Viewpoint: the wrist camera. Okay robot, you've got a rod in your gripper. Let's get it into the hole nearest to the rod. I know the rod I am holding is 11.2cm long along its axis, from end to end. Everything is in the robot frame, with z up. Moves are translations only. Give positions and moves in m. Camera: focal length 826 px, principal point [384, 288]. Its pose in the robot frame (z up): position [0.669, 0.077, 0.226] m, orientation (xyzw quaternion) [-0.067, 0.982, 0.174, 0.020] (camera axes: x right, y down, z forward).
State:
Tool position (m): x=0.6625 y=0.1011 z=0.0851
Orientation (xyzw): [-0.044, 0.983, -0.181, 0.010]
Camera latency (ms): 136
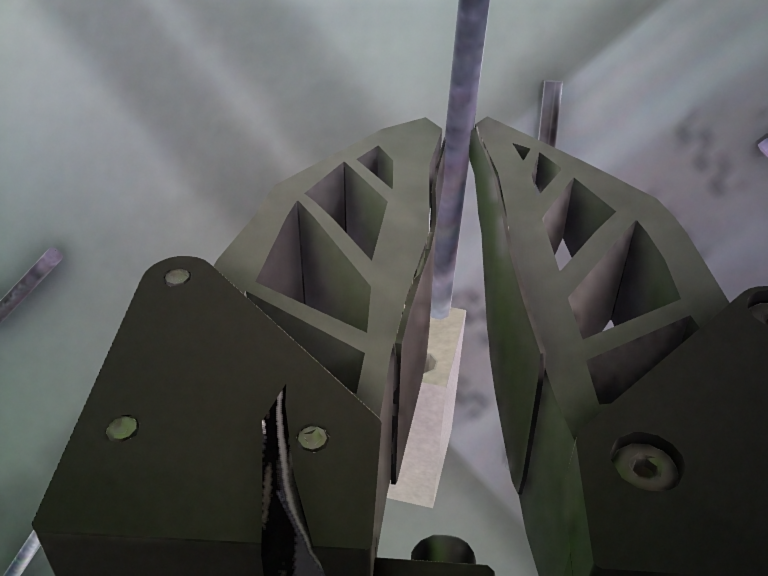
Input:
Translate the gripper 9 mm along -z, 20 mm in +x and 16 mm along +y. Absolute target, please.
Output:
x=0.6825 y=0.1171 z=0.0761
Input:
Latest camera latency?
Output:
136 ms
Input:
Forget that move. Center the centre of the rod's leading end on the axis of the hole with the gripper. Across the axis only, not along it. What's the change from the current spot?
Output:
x=0.0026 y=-0.0008 z=-0.0026
